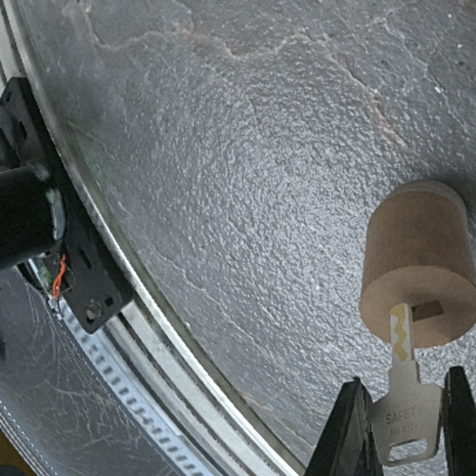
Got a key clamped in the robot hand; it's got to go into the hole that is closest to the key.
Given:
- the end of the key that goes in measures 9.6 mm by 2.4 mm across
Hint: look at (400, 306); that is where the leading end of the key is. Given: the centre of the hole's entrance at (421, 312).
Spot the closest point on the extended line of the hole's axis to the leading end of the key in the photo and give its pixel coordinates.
(421, 324)
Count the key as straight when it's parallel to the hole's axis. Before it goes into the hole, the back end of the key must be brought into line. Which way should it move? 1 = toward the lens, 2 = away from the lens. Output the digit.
1
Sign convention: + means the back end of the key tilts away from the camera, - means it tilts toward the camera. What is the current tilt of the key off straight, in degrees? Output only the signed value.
+5
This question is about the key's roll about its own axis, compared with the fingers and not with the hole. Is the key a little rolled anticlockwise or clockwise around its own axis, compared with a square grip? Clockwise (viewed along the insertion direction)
Anticlockwise
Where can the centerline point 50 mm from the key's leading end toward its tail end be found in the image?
(407, 453)
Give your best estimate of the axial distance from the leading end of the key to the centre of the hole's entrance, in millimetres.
6 mm
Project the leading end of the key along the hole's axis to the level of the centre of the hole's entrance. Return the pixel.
(399, 294)
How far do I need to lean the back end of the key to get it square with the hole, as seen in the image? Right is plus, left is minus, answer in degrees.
-2°
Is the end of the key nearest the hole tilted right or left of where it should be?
left
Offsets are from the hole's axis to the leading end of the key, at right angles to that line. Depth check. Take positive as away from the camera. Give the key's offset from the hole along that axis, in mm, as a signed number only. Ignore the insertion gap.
-9
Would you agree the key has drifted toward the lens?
Yes
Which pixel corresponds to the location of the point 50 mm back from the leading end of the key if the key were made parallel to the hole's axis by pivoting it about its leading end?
(400, 448)
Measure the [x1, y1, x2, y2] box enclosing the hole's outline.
[396, 299, 445, 324]
